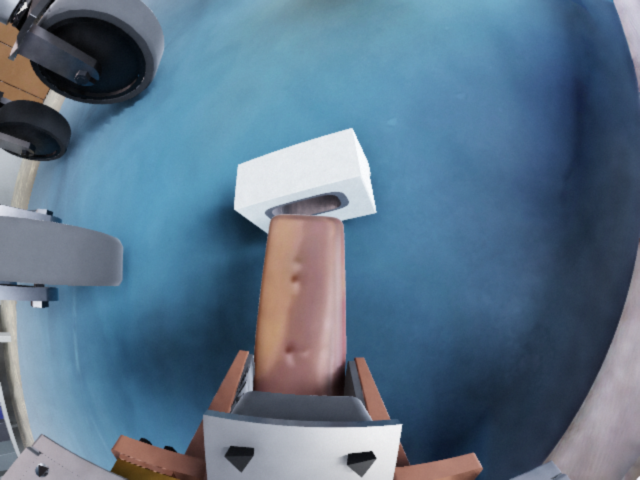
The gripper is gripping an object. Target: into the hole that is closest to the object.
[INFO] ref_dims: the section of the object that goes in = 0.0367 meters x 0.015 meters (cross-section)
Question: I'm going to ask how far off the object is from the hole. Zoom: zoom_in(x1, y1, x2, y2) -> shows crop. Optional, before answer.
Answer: zoom_in(130, 80, 520, 470)
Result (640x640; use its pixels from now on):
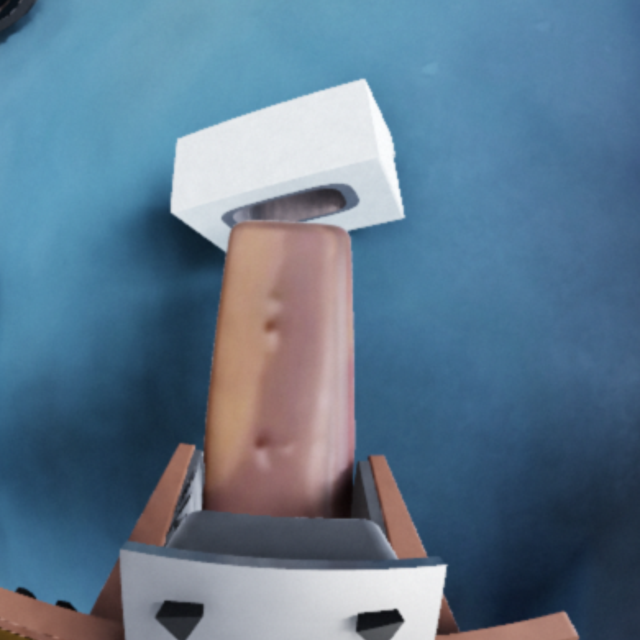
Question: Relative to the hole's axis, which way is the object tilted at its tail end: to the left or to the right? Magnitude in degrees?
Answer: 7° left
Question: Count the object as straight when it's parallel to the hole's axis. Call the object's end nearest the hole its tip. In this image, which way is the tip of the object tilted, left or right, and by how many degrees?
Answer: Right, 7 degrees
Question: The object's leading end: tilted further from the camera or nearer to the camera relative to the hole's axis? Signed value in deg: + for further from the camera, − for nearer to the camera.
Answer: -7
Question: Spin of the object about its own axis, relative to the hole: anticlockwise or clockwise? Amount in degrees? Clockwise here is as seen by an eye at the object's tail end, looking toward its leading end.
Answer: 23° clockwise
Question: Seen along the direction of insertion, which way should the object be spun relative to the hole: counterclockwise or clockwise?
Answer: It should be spun counterclockwise.
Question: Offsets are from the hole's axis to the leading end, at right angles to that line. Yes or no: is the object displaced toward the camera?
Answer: Yes
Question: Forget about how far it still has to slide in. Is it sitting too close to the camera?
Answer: Yes
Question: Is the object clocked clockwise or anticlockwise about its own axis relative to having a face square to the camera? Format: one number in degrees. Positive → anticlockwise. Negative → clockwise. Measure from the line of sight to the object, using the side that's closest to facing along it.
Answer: +1
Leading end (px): [290, 225]
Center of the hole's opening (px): [289, 210]
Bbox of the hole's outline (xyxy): [233, 188, 346, 229]
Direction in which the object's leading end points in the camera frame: [0.05, -0.96, 0.27]
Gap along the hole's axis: 11.5 mm
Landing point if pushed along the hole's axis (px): [289, 192]
